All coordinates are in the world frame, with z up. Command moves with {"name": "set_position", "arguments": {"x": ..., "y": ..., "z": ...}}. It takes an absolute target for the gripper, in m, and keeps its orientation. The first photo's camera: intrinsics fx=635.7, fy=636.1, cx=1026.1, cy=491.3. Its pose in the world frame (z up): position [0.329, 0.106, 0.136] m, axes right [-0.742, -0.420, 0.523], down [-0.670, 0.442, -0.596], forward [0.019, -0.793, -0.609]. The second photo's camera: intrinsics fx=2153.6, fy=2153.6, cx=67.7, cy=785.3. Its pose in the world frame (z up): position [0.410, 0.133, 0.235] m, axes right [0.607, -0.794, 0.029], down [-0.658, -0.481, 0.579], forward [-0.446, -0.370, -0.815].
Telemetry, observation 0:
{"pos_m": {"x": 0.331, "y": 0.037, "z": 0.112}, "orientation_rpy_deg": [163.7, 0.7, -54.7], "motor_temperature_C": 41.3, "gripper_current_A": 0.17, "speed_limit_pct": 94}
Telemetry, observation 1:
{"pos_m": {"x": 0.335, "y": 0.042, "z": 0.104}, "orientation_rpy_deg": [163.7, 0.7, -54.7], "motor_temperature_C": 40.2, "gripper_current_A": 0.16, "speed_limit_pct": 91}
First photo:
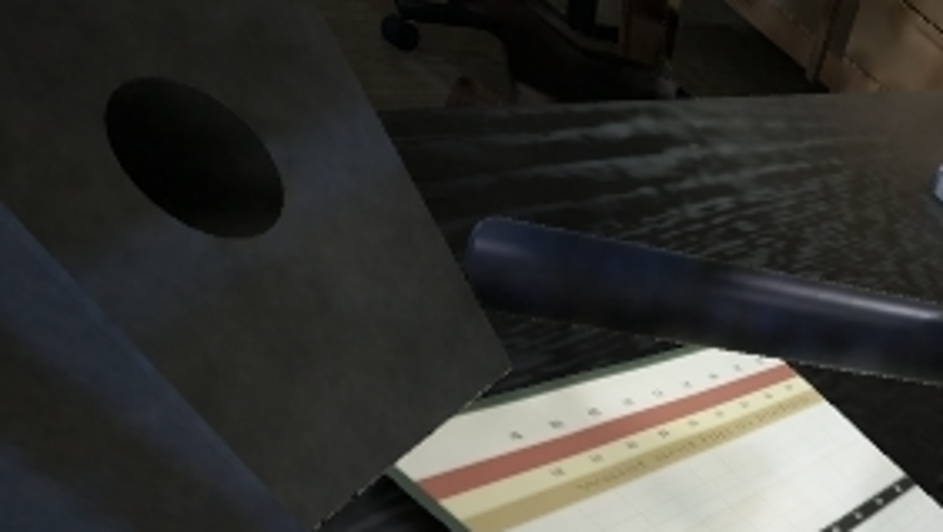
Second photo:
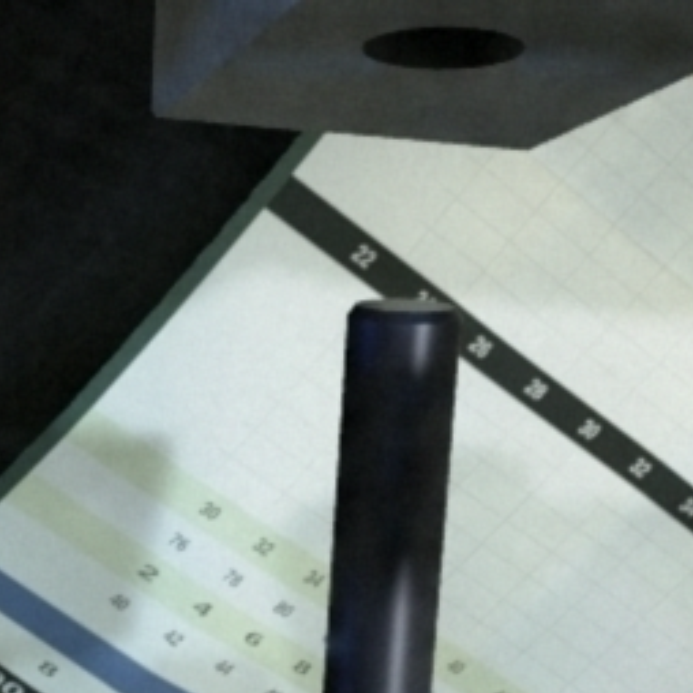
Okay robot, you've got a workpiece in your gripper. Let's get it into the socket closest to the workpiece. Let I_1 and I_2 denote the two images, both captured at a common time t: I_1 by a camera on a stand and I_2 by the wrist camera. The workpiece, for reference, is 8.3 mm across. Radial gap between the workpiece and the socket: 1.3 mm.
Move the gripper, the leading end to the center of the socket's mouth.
{"name": "set_position", "arguments": {"x": 0.350, "y": 0.052, "z": 0.103}}
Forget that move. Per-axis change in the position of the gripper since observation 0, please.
{"x": 0.004, "y": 0.005, "z": -0.008}
